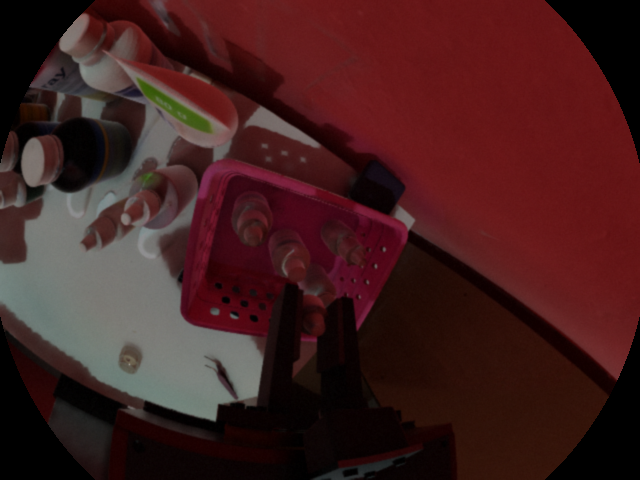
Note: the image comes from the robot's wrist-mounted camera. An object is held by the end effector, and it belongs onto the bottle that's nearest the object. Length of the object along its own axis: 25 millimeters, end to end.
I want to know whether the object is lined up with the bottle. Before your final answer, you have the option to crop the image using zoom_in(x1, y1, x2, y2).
zoom_in(240, 230, 370, 360)
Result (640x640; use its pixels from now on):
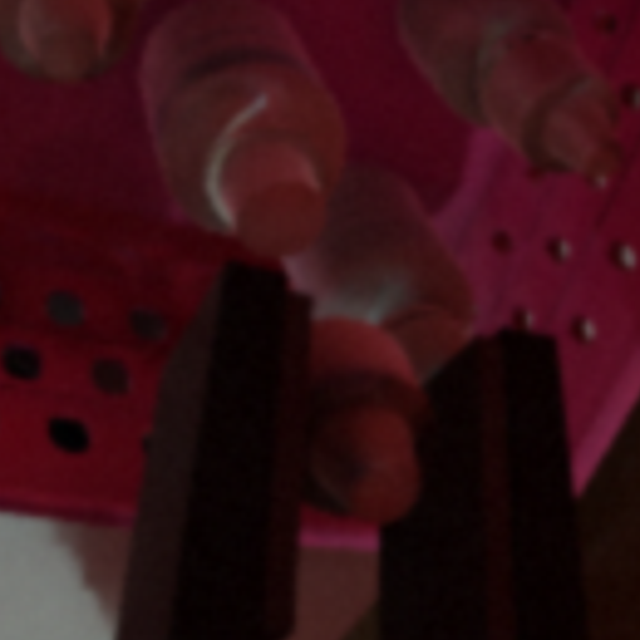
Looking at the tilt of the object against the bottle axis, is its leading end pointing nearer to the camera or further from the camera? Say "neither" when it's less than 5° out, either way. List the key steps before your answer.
If it were straight, the object would be seen about 43° from end-on
It's seen about 27° from end-on
Its tail end leans 43 - 27 = 16° nearer to the camera, so its leading end points further from the camera
Final answer: Further
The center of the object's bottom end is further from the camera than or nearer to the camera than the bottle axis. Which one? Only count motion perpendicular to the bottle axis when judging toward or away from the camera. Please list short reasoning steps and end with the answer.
Leading end at (329, 391), bottle at (281, 220)
Gap along the axis ≈ 34.2 mm
Pushed straight on, it lands at (269, 240)
Its miss has a component of 14.1 px further from the camera
Scale that way ≈ 5.78 px/mm
Offset = 14.1 / 5.78 = 2.4 mm
Final answer: Further
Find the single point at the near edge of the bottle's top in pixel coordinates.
(267, 182)
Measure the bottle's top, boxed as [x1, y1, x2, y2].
[236, 179, 326, 259]
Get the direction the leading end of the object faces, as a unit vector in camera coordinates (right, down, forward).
[-0.26, -0.12, 0.96]
